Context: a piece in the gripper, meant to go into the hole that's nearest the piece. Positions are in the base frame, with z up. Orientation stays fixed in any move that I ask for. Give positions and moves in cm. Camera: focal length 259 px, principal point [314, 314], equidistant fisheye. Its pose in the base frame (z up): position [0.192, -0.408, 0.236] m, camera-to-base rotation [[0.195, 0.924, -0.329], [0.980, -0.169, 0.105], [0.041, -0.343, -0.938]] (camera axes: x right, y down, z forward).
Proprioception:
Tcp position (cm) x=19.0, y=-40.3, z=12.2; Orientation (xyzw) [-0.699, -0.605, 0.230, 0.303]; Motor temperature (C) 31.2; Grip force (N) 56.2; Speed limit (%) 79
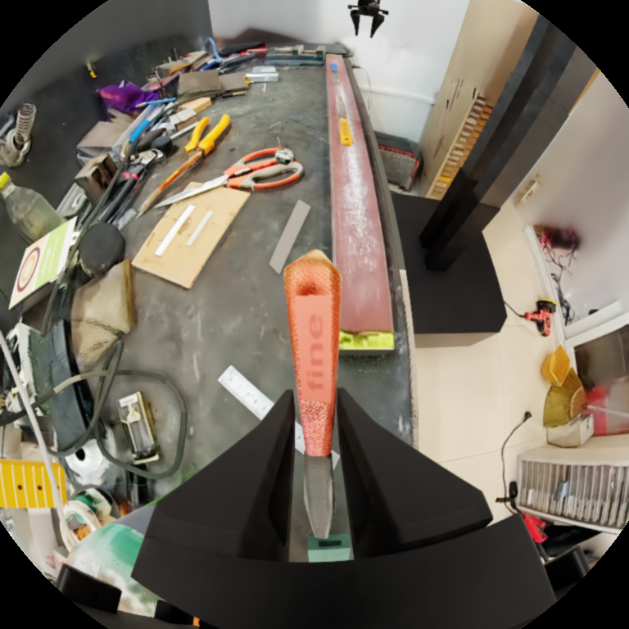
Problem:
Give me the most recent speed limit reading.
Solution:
79%
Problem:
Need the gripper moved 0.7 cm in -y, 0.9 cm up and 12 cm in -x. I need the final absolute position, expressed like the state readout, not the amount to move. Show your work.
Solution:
Now at x=19.0, y=-40.3, z=12.2
Move by x=-12.0, y=-0.7, z=0.9
x: 19.0 - 12.0 = 7.0
y: -40.3 - 0.7 = -41.0
z: 12.2 + 0.9 = 13.1
=> x=7.0, y=-41.0, z=13.1
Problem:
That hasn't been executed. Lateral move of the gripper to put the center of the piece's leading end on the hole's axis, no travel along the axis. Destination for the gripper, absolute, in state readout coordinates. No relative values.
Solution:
x=18.9, y=-39.6, z=11.9
